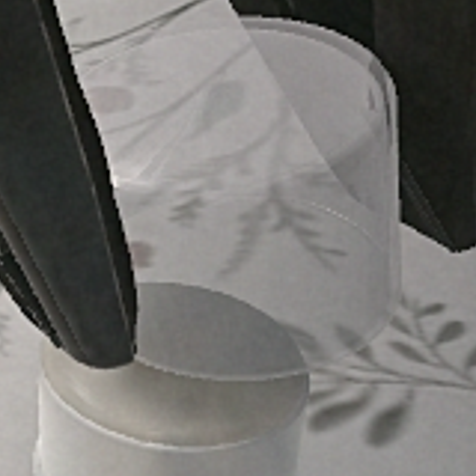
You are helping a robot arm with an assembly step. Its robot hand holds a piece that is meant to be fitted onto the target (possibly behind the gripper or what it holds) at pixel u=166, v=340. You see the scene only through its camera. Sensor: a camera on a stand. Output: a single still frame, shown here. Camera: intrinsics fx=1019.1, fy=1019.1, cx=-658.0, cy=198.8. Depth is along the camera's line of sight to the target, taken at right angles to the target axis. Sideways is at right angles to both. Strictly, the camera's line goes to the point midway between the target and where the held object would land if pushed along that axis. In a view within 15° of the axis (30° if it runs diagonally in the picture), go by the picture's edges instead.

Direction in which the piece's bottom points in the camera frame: [0.52, 0.69, 0.50]
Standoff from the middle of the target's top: 6.7 mm
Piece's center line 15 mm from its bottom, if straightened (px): (232, 170)
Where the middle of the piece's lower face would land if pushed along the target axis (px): (218, 323)
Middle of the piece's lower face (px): (222, 280)

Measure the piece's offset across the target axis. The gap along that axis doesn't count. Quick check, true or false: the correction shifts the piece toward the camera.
True

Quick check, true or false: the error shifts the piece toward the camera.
False
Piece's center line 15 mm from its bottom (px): (209, 178)
